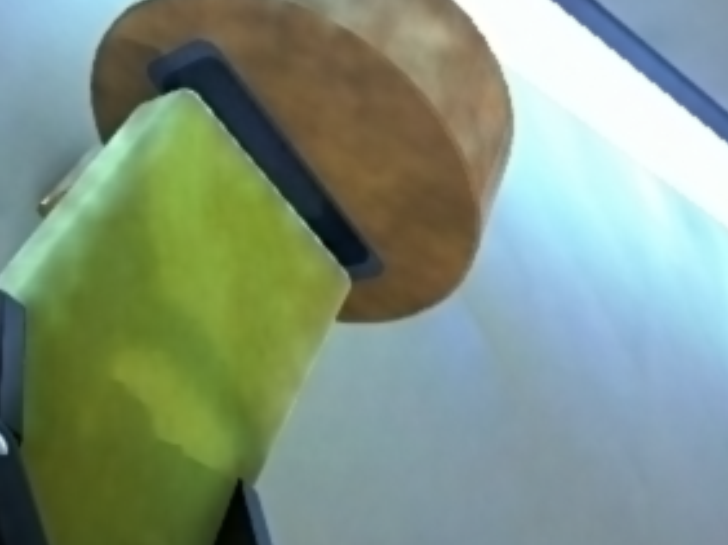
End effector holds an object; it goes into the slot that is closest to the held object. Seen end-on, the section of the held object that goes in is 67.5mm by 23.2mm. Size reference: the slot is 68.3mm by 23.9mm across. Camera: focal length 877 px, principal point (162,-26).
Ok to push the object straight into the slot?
Not yet. Tilt the object's tail end 5° towards the camera, pivoting on its leading end. Then push it straight in.
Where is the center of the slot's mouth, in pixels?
(263,168)
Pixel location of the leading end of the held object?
(248,188)
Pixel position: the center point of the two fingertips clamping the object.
(93,406)
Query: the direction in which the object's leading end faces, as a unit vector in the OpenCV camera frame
[0.52, -0.55, 0.65]
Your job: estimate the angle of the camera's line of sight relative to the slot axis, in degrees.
50
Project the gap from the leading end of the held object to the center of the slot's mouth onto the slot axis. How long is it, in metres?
0.0080 m
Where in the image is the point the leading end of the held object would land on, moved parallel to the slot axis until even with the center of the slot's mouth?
(262,167)
